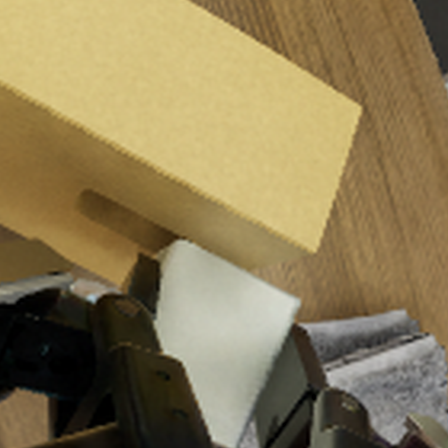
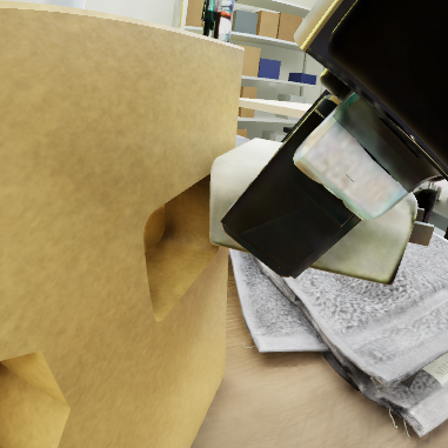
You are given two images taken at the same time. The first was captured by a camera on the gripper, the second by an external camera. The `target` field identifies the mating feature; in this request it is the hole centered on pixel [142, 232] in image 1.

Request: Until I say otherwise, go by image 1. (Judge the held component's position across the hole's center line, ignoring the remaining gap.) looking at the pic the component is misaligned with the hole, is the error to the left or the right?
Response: to the right
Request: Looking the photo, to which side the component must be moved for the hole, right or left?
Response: Left
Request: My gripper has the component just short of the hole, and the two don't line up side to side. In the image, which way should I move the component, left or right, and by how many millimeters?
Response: Left, 25.7 mm
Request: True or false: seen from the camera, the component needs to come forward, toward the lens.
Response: True
